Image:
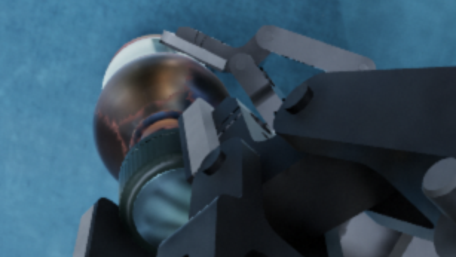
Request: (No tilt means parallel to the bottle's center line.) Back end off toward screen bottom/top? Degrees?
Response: Toward screen bottom, 14°
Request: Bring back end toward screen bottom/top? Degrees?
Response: Toward screen top, 14°
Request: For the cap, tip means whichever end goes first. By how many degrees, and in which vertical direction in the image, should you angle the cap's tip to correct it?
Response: 14° down
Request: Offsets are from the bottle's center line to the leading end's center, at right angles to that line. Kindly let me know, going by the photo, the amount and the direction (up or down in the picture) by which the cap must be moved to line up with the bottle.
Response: Down, 16.1 mm
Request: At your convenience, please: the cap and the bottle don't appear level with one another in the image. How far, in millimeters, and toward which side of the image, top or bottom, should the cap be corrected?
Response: Toward the bottom, 16.1 mm
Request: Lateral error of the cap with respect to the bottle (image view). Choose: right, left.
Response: Left
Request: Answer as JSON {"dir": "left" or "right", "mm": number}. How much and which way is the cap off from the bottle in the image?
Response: {"dir": "left", "mm": 4.1}
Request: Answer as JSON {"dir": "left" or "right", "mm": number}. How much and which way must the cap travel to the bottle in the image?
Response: {"dir": "right", "mm": 4.1}
